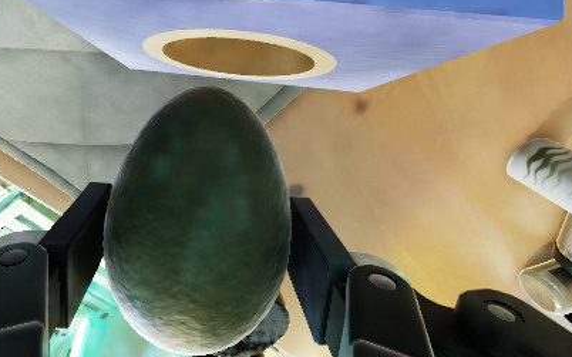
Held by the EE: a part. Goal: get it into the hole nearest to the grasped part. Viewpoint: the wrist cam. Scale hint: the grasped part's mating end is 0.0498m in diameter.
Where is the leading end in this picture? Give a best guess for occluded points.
[211, 85]
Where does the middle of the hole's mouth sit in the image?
[236, 60]
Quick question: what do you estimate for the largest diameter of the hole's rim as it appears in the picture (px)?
153
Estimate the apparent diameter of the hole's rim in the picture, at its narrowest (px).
36
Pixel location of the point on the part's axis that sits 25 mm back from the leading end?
[204, 160]
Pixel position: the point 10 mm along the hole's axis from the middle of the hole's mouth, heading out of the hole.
[233, 89]
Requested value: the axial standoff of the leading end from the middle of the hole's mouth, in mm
10
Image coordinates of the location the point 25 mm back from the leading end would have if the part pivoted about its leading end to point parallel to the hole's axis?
[203, 160]
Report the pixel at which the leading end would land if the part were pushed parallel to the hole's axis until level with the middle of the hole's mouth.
[215, 56]
